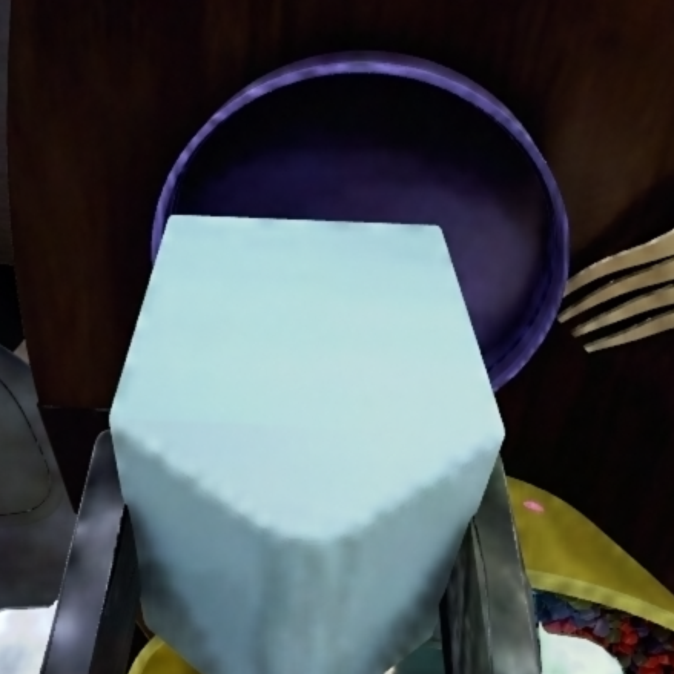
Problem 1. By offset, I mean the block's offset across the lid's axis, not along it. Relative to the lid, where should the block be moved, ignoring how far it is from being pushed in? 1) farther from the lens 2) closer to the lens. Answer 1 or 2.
2
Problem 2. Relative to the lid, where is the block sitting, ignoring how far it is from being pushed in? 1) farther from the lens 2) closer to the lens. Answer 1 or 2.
1
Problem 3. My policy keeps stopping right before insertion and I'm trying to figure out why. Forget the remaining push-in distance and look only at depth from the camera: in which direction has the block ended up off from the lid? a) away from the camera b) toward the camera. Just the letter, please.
a
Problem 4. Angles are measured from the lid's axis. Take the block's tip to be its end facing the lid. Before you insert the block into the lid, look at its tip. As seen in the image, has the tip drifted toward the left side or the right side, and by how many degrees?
The left side, 7 degrees
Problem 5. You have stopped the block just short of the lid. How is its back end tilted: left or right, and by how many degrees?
Right, 7°
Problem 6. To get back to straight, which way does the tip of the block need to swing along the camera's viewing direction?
Away from the camera
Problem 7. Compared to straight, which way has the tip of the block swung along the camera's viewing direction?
Toward the camera
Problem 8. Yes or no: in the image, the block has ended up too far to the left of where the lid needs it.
Yes
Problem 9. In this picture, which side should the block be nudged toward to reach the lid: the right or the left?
It should be nudged toward the right.
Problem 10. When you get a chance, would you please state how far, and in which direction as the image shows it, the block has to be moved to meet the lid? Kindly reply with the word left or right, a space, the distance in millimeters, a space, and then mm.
right 10.0 mm
